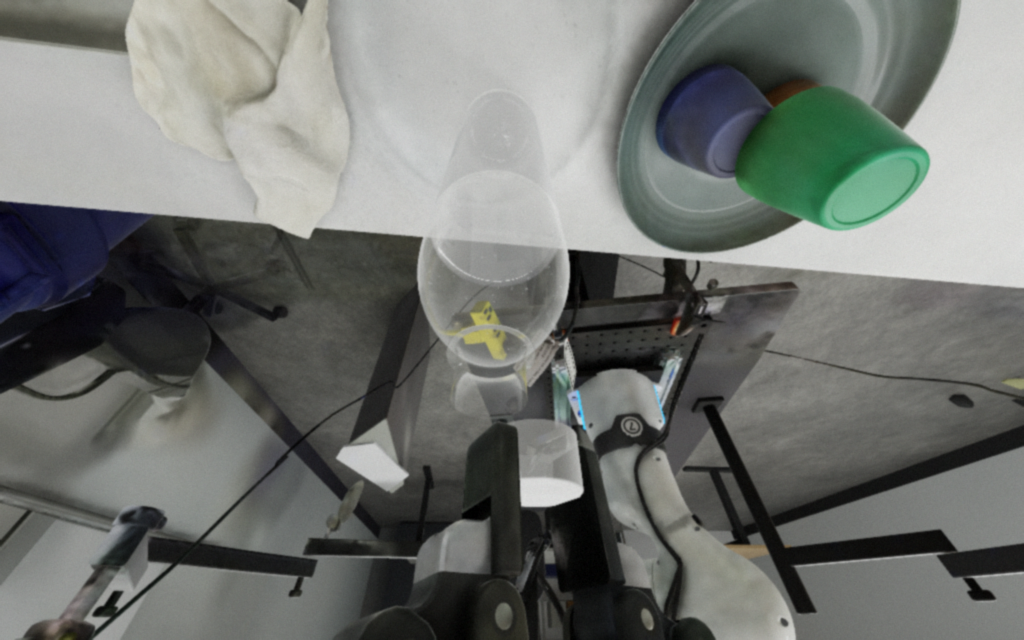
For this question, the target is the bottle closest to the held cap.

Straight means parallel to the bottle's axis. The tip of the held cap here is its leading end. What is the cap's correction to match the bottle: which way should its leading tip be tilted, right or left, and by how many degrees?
Left, 1.6 degrees
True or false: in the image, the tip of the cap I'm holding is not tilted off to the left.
True
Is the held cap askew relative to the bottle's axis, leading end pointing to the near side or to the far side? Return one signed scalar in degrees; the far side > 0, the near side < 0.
0.5
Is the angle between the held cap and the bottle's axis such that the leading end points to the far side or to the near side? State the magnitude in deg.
Far side, 0.5°
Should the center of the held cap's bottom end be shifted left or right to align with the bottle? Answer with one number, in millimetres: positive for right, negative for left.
-15
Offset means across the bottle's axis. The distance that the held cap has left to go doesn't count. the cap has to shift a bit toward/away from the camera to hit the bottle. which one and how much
toward, 15 mm
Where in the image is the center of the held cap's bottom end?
[534, 438]
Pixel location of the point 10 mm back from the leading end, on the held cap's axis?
[535, 468]
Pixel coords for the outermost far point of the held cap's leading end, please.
[532, 455]
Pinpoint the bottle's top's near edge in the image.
[488, 328]
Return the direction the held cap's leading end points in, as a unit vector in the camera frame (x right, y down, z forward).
[0.02, -0.72, 0.70]
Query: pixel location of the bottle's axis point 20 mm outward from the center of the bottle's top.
[488, 407]
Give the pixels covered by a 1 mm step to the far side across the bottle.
1.6
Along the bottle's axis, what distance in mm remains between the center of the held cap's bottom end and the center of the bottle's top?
24 mm
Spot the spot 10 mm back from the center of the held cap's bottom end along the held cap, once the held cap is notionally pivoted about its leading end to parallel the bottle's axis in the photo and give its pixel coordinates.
[536, 468]
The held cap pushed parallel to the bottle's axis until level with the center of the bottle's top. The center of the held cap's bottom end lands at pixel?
[530, 379]
